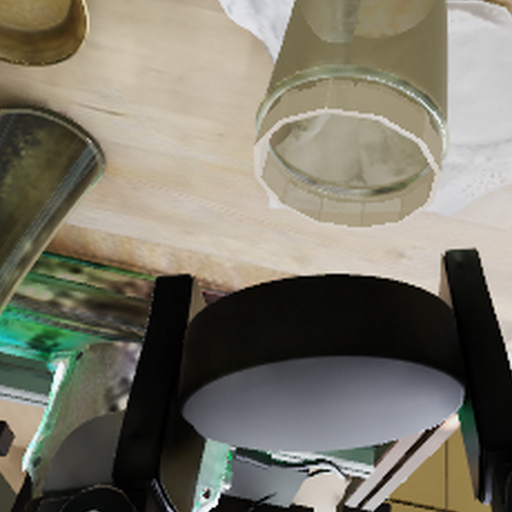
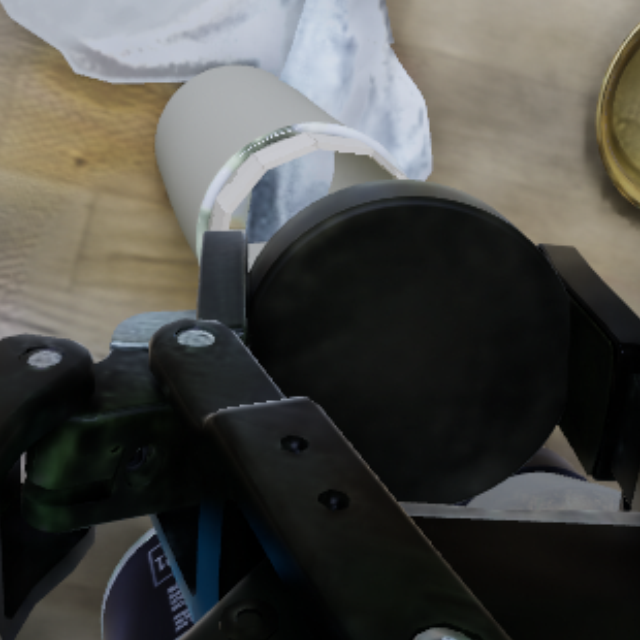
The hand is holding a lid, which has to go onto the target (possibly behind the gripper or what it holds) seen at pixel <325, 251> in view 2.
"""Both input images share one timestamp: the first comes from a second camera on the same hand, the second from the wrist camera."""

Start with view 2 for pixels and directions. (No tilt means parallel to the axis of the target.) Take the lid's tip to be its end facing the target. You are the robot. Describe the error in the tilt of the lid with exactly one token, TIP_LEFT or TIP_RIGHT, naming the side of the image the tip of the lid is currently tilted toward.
TIP_RIGHT
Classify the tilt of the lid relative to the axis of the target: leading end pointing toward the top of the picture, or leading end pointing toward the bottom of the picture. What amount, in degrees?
down, 3°
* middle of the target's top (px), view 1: (344, 175)
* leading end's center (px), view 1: (321, 336)
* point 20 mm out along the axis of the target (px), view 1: (333, 249)
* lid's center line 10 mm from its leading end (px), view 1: (323, 392)
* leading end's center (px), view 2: (392, 329)
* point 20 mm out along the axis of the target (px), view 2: (357, 286)
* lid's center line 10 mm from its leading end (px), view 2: (404, 353)
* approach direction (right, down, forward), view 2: [-0.17, -0.25, 0.95]
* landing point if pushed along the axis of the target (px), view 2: (322, 252)
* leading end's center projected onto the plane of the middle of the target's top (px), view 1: (347, 174)
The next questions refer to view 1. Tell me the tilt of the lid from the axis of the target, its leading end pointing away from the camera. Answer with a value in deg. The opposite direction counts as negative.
-1
